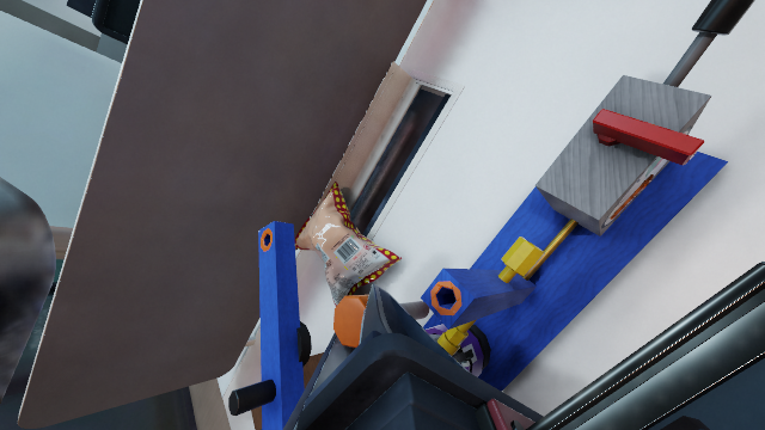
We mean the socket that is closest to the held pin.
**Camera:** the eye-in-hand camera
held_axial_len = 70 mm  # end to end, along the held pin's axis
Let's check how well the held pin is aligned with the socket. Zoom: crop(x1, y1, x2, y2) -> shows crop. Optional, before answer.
crop(380, 240, 500, 360)
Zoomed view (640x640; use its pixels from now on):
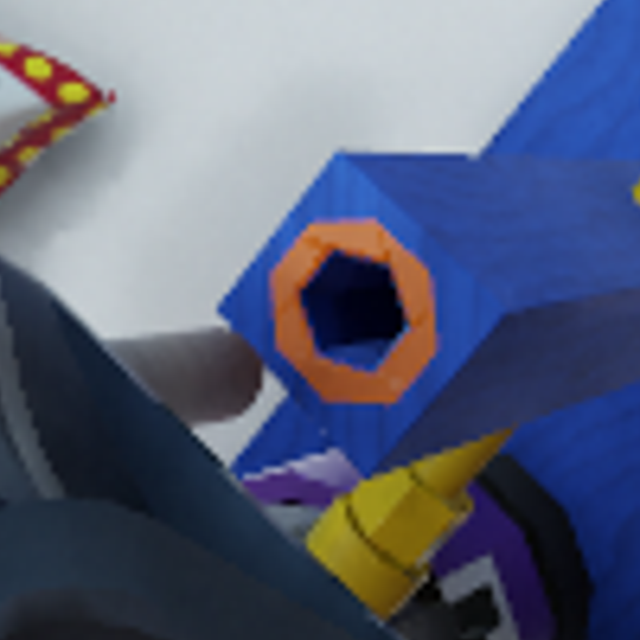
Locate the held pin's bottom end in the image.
[240, 370]
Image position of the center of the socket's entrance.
[350, 310]
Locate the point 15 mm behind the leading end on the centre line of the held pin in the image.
[178, 380]
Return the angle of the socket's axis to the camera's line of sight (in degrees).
26
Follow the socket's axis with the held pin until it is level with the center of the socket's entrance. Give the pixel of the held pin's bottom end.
[265, 365]
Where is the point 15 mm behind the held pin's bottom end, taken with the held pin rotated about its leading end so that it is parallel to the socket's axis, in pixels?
[170, 384]
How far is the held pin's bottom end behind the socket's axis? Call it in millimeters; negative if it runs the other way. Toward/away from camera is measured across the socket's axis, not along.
13
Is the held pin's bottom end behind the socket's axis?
Yes
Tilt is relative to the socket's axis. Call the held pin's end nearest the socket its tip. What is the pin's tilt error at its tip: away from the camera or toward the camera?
The tip is off by 4° away from the camera.
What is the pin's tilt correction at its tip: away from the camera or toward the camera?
The tip needs 4° toward the camera.
